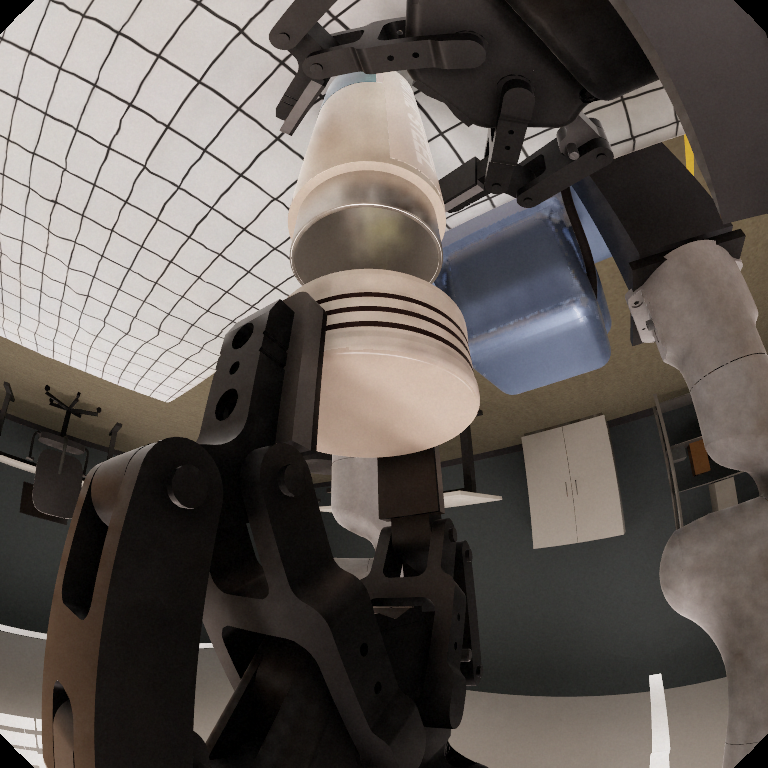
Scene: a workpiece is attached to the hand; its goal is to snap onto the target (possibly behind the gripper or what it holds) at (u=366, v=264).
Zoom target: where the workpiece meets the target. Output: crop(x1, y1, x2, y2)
crop(190, 120, 600, 530)
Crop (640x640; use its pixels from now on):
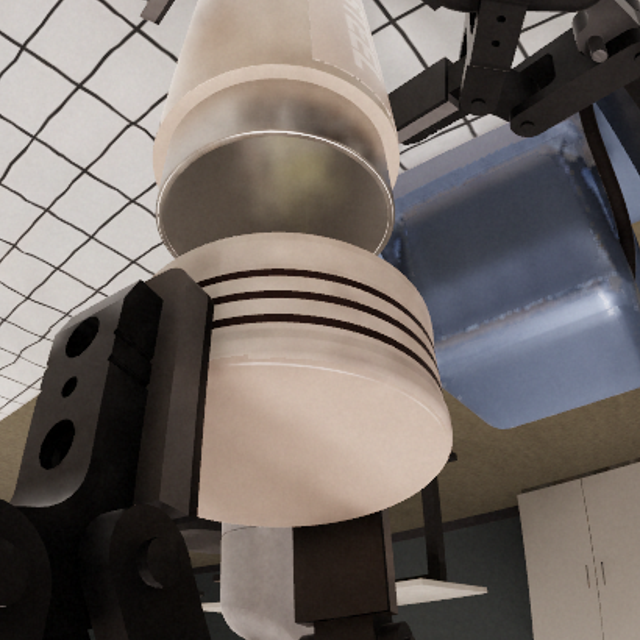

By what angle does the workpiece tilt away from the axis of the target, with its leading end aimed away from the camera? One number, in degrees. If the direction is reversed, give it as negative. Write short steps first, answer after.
If it were straight, the workpiece would be seen about 59° from end-on
It's seen about 51° from end-on
Its rear end leans 59 - 51 = 8° towards the camera, so its leading end points away from the camera
=> 8

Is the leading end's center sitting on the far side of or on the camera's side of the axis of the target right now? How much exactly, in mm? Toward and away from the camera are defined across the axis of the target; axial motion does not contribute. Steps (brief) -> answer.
Leading end at (279, 351), target at (275, 226)
Gap along the axis ≈ 30.3 mm
Pushed straight on, it lands at (279, 242)
Its miss has a component of 16.2 px away from the camera
Scale that way ≈ 2.91 px/mm
Offset = 16.2 / 2.91 = 5.6 mm
=> 5.6 mm to the far side

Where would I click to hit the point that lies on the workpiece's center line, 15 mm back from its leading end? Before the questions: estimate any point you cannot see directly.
(278, 412)

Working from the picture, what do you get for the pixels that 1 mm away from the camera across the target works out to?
3.0

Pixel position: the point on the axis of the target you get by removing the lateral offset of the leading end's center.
(274, 336)
